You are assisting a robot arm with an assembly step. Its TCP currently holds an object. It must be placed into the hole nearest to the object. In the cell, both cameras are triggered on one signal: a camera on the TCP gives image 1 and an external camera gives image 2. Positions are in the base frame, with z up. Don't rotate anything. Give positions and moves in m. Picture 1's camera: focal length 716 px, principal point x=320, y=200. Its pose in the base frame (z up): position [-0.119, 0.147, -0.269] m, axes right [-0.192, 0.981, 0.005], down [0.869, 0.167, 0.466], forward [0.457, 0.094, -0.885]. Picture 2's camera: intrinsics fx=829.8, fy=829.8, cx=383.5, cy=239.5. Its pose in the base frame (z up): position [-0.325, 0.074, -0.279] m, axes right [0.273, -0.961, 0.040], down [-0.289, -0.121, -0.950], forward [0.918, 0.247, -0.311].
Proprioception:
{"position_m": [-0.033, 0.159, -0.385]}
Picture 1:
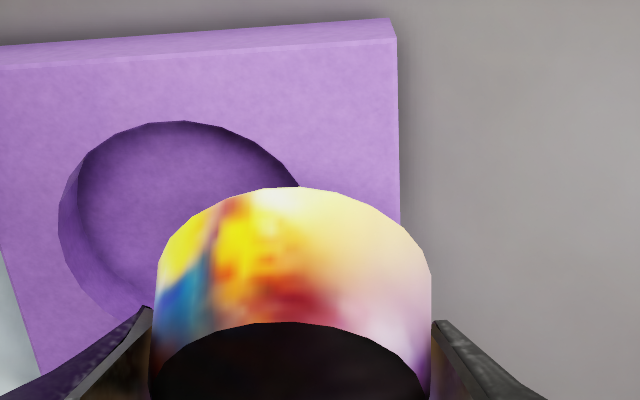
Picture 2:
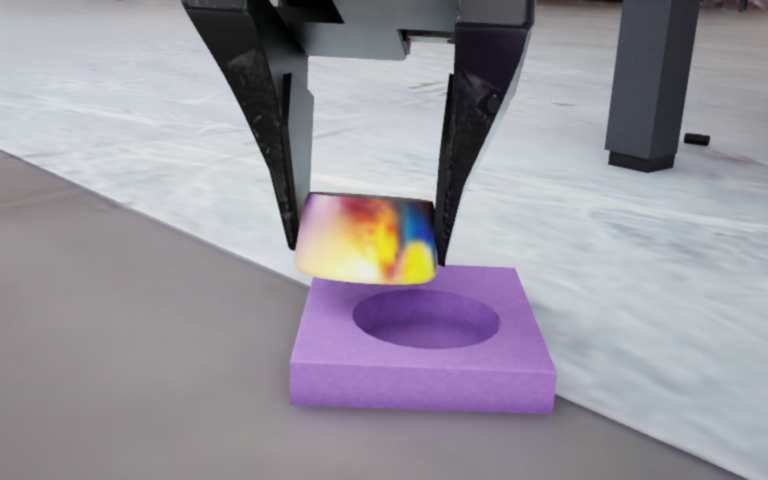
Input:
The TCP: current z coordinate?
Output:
-0.385
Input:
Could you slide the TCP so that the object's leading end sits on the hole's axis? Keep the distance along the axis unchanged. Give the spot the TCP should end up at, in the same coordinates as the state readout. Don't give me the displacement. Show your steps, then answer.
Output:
Now at [-0.033, 0.159, -0.385]
Move by [0.004, -0.024, 0.000]
x: -0.033 + 0.004 = -0.029
y: 0.159 - 0.024 = 0.135
z: -0.385 + 0.000 = -0.385
=> [-0.029, 0.135, -0.385]
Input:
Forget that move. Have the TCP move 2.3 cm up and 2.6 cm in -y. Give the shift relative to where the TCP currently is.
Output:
[0.000, -0.026, 0.023]
